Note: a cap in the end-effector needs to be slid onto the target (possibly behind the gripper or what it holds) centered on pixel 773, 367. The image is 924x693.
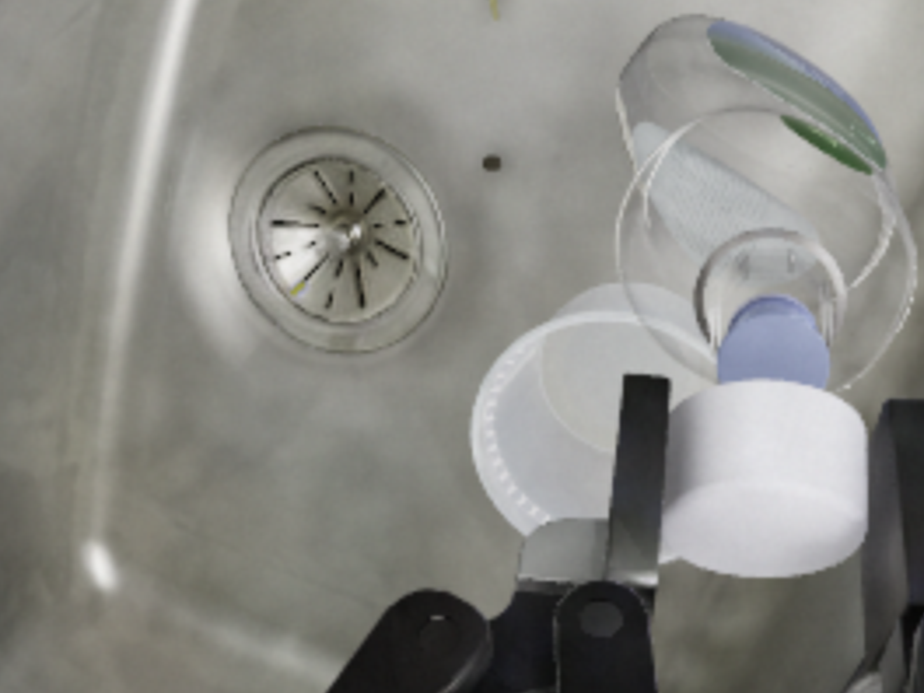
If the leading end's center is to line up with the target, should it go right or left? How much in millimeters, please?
Right, 2 mm

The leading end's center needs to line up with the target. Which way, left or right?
Right

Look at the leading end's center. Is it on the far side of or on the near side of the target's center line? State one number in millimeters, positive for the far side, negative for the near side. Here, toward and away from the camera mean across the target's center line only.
0

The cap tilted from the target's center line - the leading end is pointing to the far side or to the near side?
Near side

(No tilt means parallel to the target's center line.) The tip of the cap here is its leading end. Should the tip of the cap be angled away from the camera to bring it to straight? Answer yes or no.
yes

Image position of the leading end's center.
[763, 436]

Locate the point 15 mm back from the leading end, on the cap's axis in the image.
[762, 521]

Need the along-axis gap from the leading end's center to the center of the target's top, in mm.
27 mm

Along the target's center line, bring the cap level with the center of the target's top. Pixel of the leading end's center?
[762, 365]

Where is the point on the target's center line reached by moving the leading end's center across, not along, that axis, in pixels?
[776, 437]
